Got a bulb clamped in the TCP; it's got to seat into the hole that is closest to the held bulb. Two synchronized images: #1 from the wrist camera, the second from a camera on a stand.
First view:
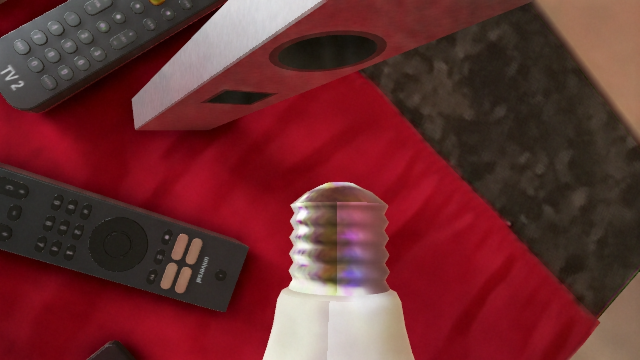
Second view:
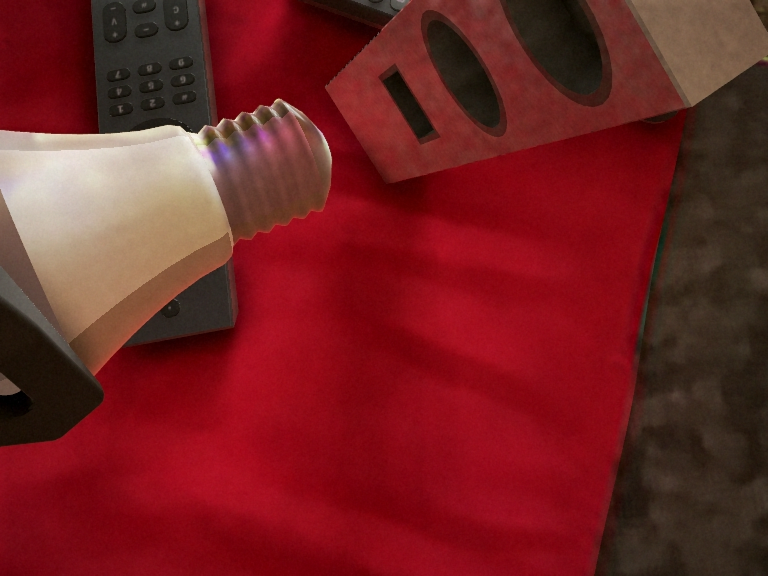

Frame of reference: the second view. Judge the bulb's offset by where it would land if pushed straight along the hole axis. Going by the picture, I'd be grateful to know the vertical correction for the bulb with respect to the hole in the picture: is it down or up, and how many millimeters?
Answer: Down, 3.5 mm
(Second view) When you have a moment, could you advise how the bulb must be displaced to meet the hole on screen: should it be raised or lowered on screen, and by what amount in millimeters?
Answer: Lowered, 3.5 mm
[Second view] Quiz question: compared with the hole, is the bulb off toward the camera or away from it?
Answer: Toward it
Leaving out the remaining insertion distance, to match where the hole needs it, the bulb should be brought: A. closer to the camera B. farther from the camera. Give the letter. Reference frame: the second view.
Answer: B
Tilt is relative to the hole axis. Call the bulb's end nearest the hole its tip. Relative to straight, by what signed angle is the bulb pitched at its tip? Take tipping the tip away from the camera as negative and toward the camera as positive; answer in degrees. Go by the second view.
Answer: -4°
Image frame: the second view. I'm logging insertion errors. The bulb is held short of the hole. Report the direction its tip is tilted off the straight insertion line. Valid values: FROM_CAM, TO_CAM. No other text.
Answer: FROM_CAM
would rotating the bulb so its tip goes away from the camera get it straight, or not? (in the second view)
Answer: no
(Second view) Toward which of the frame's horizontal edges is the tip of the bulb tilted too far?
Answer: Toward the bottom edge
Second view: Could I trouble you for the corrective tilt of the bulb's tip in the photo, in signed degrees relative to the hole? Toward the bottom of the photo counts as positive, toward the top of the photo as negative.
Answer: -11°
